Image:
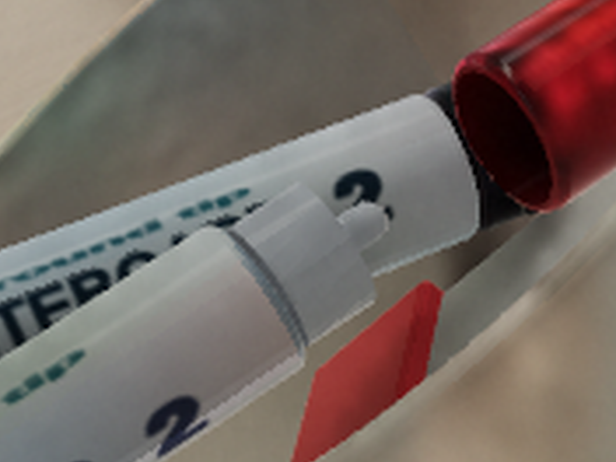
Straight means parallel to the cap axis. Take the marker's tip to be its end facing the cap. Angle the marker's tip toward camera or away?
away
